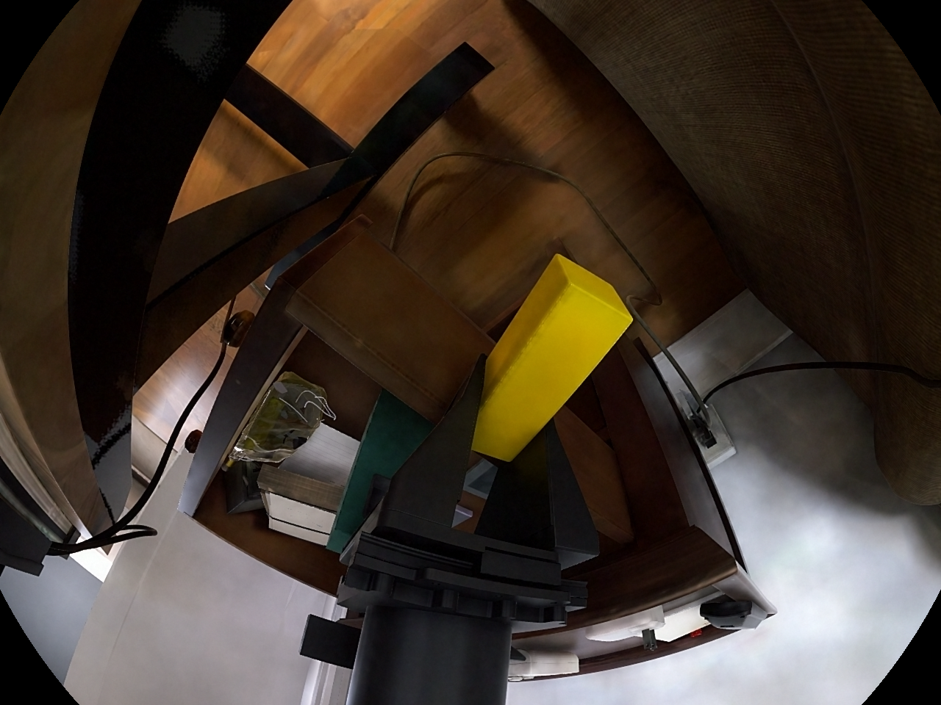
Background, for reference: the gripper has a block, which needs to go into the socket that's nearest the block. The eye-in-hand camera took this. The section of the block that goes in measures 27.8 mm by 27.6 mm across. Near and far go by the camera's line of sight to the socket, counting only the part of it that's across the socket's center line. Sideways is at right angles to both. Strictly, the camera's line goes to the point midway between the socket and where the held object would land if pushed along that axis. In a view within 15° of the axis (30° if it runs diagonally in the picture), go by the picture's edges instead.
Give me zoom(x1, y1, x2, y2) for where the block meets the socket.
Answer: zoom(310, 230, 650, 570)
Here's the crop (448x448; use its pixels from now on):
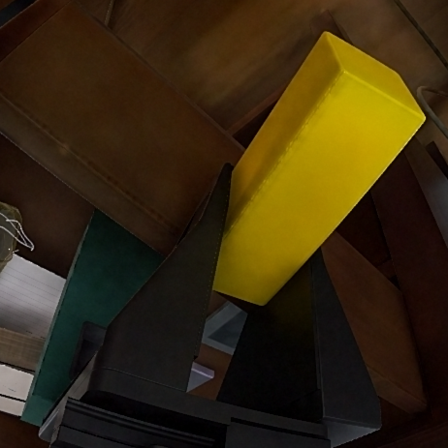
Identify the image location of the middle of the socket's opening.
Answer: (110, 360)
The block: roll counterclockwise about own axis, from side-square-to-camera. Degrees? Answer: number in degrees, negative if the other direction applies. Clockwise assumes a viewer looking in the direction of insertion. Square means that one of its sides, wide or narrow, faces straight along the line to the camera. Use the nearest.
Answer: +27.0
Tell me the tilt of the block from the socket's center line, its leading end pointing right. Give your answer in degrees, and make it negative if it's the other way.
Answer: +0.1
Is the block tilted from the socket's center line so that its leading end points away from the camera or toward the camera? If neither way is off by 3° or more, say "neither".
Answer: neither
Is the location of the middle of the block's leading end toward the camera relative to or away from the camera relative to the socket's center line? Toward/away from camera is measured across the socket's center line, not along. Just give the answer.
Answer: Away
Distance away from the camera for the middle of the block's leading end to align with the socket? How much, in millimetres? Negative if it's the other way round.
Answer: -13
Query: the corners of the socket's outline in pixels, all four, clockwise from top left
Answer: (86, 322), (146, 344), (136, 400), (70, 378)
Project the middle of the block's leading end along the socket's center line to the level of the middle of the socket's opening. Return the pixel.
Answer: (149, 359)
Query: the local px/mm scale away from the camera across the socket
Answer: 1.9
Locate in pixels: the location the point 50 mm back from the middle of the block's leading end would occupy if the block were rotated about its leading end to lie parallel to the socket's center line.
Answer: (312, 160)
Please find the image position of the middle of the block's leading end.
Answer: (229, 265)
